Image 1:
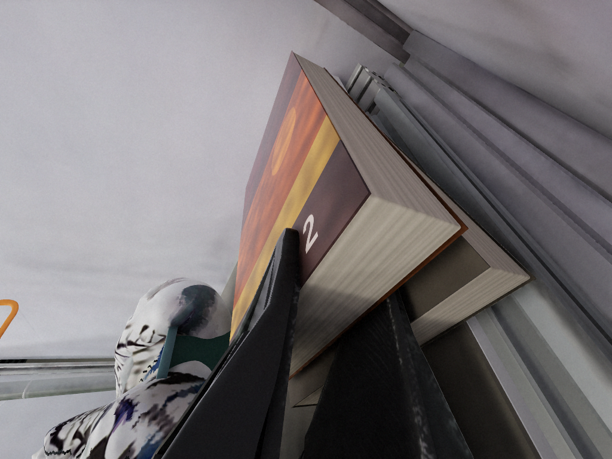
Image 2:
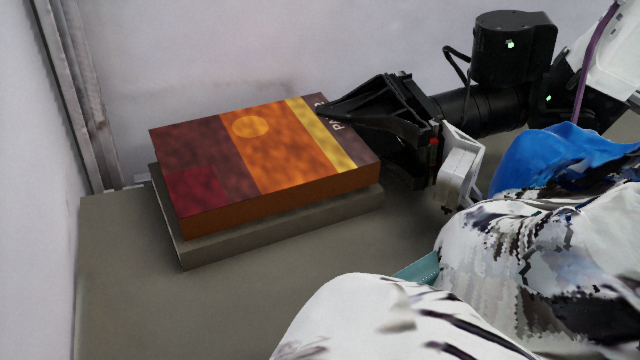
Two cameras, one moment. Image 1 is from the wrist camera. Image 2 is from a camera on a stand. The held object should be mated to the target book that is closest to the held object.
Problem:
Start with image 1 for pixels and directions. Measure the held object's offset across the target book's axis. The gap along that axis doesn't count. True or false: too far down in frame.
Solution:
False
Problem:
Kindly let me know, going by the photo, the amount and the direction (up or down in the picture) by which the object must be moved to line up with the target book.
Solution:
Down, 5.6 mm
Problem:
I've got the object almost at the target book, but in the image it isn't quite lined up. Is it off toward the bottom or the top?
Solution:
top
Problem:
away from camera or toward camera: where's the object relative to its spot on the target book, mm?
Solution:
toward camera, 5.2 mm
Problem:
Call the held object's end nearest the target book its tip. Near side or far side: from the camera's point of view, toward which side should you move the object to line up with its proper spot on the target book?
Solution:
Far side
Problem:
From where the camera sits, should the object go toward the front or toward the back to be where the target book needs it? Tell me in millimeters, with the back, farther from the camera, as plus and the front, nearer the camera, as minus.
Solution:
+5.2 mm
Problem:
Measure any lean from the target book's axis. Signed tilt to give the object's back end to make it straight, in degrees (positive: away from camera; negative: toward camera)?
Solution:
-3°
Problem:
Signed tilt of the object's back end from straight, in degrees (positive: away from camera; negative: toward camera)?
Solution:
+3°
